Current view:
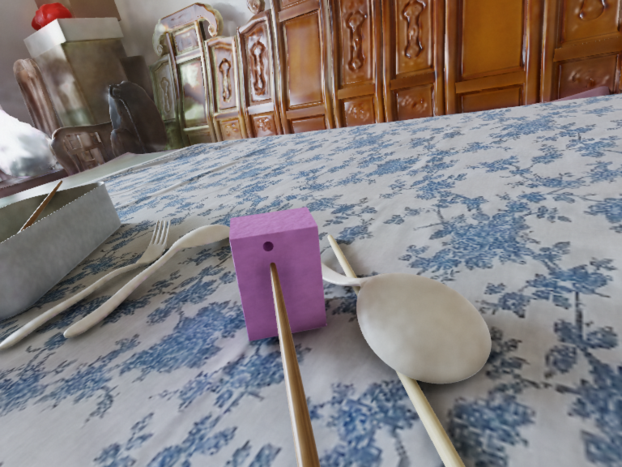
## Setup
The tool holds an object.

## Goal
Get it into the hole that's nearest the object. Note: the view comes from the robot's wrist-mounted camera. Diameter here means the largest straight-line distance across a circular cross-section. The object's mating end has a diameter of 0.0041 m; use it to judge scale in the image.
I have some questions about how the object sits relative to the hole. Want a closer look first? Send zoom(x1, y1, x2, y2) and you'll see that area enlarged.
zoom(210, 200, 310, 300)
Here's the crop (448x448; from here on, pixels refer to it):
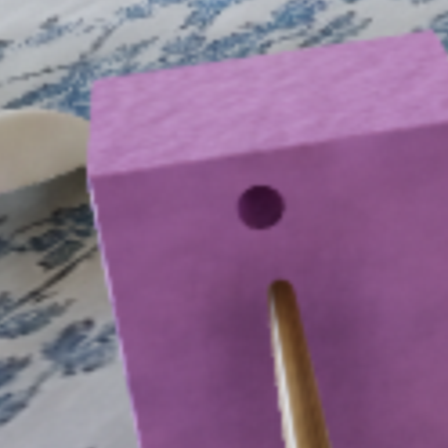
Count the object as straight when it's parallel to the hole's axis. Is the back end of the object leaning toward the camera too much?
No
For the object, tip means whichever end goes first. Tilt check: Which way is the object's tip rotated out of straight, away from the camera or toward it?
The tip is rotated 9° toward the camera.
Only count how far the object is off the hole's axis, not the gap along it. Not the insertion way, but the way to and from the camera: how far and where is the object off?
8 mm too far from the camera
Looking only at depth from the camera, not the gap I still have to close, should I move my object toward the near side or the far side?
Toward the near side.
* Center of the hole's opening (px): [260, 207]
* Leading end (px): [279, 287]
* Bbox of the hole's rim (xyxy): [236, 185, 284, 229]
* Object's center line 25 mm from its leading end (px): [306, 437]
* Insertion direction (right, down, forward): [-0.18, -0.36, 0.91]
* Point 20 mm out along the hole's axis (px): [275, 289]
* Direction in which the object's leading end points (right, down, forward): [-0.19, -0.50, 0.85]
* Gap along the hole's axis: 3 mm
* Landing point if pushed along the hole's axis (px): [277, 276]
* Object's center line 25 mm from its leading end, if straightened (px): [301, 404]
